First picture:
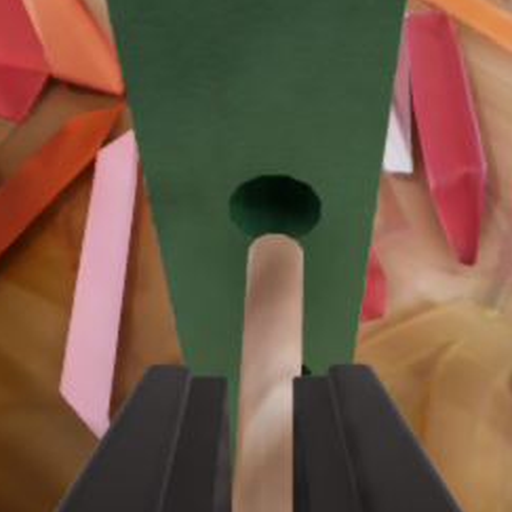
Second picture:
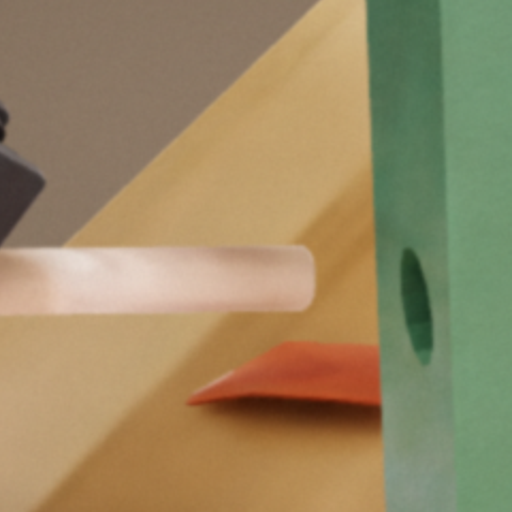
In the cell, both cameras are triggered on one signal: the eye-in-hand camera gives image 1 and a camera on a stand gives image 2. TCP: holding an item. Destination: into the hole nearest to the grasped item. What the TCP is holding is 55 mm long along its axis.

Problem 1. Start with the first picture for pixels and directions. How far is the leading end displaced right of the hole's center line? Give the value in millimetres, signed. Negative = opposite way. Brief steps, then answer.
Leading end at [276, 251], hole at [275, 210]
Gap along the axis ≈ 11.7 mm
Pushed straight in, it lands at [276, 180]
Its miss has a component of 1.1 px right
Scale that way ≈ 7.44 px/mm
Offset = 1.1 / 7.44 = 0.1 mm
Answer: +0.1

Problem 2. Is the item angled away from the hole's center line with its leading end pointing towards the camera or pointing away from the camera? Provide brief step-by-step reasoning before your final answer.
If it were straight, the item would be seen about 50° from end-on
It's seen about 42° from end-on
Its back end leans 50 - 42 = 8° towards the camera, so its leading end points away from the camera
Answer: away

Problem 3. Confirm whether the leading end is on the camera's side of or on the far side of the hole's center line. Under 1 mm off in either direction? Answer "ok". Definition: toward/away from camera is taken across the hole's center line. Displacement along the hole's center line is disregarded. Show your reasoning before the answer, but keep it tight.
The first picture: leading end at [276, 251], hole at [275, 210]
The second picture: leading end at [308, 278], hole at [416, 306]
Let g be the gap along the axis, d the offset away from the first picture's camera, and s the offset to the right in the first picture
s ≈ 0.1 mm
In the first picture it looks 4.9 mm out along the axis: 0.74 g + 0.68 d = 4.9
In the second picture it looks -4.7 mm across the axis (down is positive): 0.87 d + 0.49 s = -4.7
Solving: g = 11.6 mm, d = -5.5 mm
Answer: camera's side

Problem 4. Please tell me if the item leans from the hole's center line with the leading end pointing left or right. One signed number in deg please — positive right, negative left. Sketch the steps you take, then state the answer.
Leading end at [276, 251]
30 mm back along its center line: [268, 448]
If it were straight, that would be at [274, 468]
The difference has a component of 6.2 px left
At about 9.27 px/mm, that's 6.2 / 9.27 = 0.7 mm
Its back end leans asin(0.7 / 30) = 1° that way, so its leading end points right
Answer: +1

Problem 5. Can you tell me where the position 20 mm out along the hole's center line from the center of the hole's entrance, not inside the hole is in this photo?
[274, 332]

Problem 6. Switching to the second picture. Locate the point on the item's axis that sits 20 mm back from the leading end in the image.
[124, 280]

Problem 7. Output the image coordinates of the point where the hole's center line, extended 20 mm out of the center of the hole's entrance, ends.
[234, 334]

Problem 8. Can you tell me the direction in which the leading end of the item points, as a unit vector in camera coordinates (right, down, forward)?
[0.96, -0.02, 0.27]

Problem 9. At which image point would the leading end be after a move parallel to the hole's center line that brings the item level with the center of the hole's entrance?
[415, 261]
